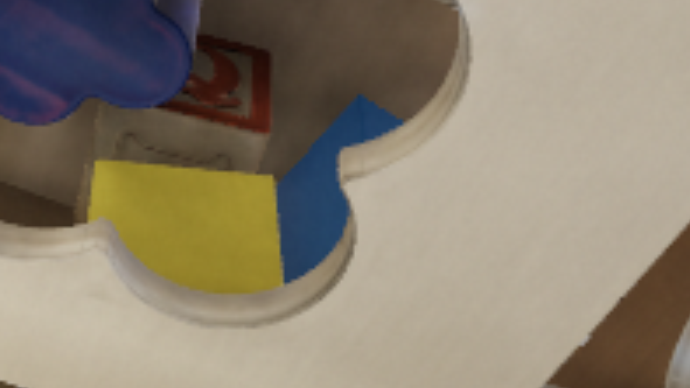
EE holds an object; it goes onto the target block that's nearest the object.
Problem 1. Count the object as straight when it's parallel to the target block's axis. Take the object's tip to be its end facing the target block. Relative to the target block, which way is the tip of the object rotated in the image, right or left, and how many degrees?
Left, 4 degrees
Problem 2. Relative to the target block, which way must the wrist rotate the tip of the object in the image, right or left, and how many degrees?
Right, 4 degrees
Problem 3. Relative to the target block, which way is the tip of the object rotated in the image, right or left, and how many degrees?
Left, 4 degrees
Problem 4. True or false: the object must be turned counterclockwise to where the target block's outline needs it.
False
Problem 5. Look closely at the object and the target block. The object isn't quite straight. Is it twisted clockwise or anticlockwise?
anticlockwise
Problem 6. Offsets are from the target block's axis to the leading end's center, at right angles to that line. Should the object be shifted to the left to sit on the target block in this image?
Yes
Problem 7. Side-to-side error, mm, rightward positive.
2.5 mm
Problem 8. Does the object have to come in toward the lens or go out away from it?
in
